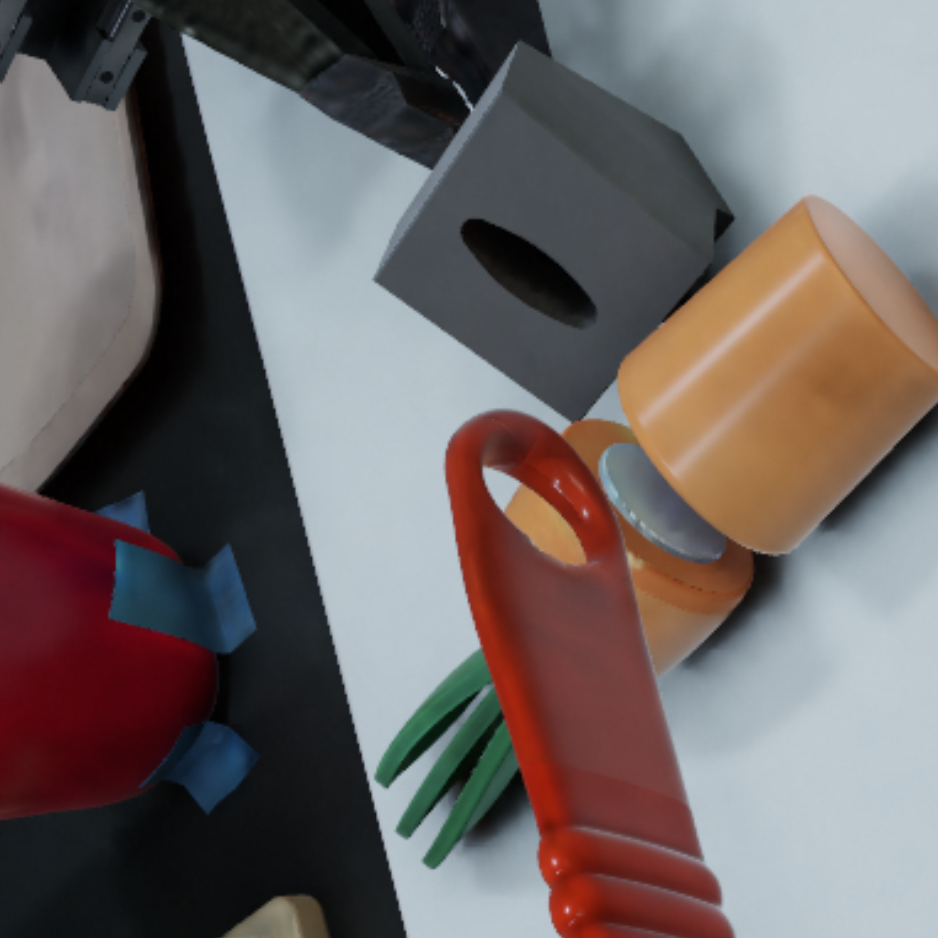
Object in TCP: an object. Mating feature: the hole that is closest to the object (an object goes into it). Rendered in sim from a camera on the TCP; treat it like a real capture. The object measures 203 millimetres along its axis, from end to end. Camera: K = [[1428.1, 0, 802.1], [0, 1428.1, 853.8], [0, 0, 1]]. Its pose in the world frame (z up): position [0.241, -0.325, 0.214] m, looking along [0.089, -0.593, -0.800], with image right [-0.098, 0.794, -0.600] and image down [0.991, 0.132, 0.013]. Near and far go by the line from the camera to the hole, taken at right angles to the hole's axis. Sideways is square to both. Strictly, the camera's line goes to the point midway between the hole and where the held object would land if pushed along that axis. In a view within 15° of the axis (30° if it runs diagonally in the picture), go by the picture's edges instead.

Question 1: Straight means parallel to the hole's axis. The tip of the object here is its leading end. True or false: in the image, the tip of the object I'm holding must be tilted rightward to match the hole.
True

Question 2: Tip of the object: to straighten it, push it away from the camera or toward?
Away

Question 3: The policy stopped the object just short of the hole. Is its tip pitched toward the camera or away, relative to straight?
Its tip is pitched toward the camera.

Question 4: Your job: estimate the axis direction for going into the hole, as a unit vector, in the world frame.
[-0.65, -0.52, -0.55]

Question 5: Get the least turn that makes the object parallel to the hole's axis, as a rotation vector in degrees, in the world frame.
[14, -15, -2]

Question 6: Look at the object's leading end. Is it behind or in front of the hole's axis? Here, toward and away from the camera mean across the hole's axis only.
in front

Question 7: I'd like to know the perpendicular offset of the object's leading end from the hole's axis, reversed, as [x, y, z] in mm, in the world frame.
[9.7, -9.4, -2.5]

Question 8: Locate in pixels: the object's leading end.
[509, 428]

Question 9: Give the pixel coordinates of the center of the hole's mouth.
[530, 275]

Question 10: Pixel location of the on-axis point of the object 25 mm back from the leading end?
[557, 582]

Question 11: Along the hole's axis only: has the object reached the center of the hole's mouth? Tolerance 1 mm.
no

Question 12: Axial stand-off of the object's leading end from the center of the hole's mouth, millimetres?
67.9 mm

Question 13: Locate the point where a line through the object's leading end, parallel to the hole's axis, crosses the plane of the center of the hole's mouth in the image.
[565, 197]
